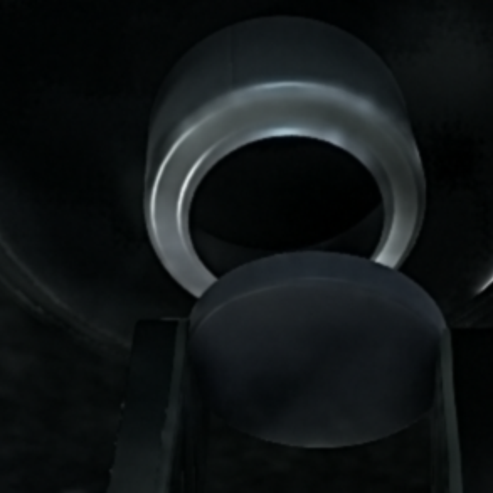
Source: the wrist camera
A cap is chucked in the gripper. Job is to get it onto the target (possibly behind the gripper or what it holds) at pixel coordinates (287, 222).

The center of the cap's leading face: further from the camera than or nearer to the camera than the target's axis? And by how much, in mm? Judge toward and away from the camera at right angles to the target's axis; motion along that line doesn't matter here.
1.9 mm further

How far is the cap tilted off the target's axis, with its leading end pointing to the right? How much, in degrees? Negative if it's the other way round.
7.0

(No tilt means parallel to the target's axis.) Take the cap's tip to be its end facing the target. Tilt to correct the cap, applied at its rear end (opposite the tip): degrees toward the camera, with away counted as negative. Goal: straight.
8.4°

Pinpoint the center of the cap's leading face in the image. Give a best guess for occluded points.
(315, 341)

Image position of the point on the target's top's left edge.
(183, 235)

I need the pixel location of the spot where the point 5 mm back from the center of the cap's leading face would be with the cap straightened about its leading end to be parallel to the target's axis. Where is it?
(319, 366)

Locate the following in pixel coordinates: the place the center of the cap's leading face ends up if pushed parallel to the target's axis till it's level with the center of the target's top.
(301, 230)

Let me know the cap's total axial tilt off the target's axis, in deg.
10.9
